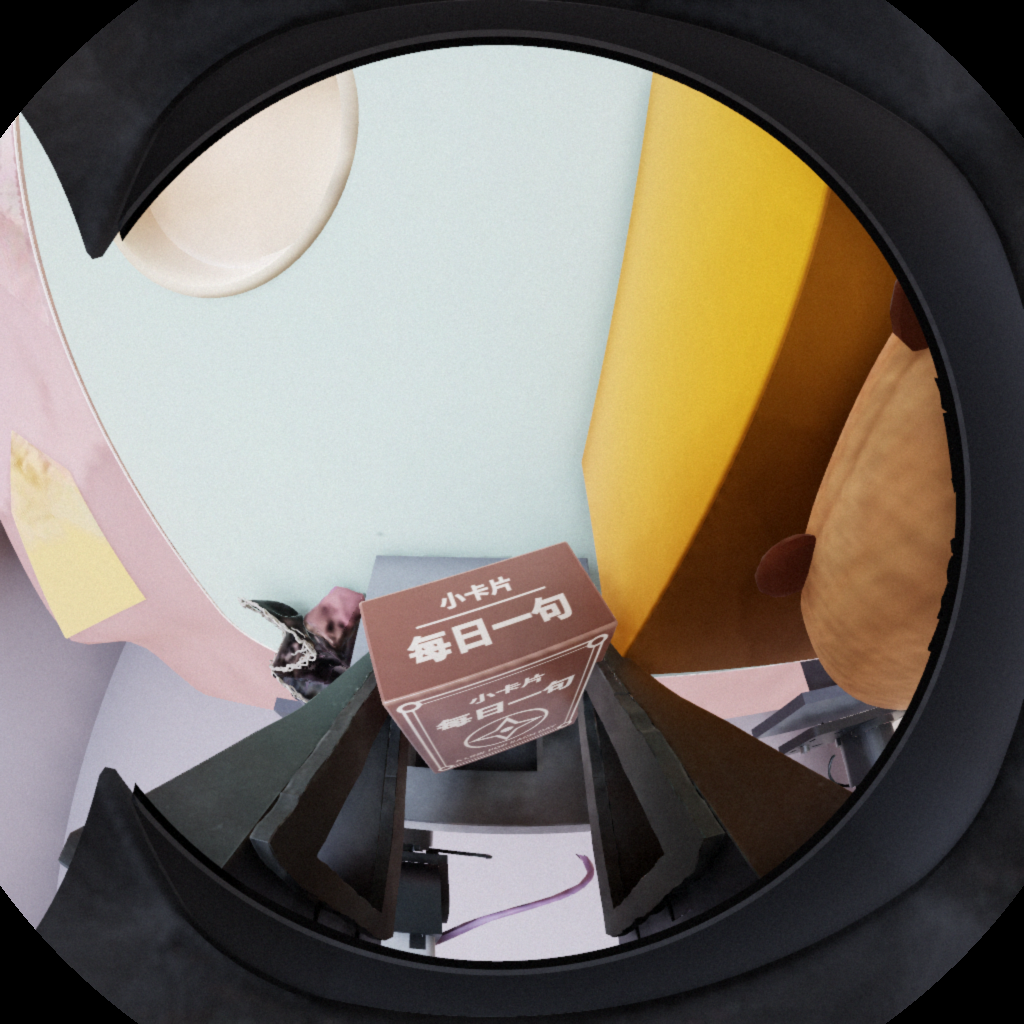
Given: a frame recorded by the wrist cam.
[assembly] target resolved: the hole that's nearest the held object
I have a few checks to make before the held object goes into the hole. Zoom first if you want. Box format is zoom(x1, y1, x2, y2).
zoom(280, 520, 670, 910)
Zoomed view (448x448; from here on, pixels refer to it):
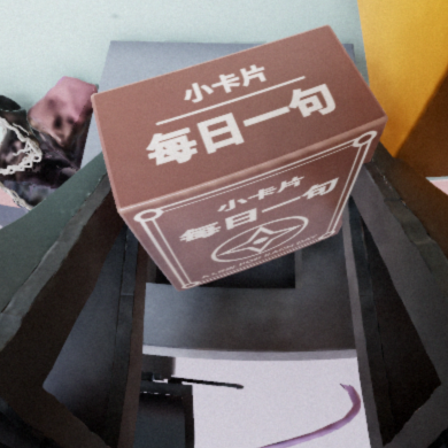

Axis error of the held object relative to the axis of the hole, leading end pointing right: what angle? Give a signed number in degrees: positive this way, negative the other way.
0

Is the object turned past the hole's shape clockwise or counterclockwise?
counterclockwise

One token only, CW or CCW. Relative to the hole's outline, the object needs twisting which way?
CW

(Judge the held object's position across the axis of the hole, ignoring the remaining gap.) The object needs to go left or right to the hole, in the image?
Left

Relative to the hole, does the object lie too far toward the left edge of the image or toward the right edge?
It lies too far toward the right edge.

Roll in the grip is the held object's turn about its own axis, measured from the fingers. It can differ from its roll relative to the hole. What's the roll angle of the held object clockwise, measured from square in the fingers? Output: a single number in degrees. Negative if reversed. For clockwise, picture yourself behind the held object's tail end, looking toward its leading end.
-20

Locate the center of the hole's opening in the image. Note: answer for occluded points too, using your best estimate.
(217, 244)

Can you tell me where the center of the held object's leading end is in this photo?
(244, 227)

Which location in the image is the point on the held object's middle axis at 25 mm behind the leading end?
(241, 188)

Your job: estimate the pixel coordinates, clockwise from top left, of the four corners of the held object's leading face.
(152, 216), (304, 165), (339, 233), (177, 292)

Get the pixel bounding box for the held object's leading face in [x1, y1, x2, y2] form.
[152, 165, 339, 292]

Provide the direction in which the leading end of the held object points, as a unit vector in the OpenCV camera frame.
[-0.01, 0.71, 0.71]

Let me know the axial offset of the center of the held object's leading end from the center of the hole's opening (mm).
14.5

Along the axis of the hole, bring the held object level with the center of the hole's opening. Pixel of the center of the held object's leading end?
(246, 244)

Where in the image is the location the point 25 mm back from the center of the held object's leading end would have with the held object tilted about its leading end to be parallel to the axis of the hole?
(240, 188)
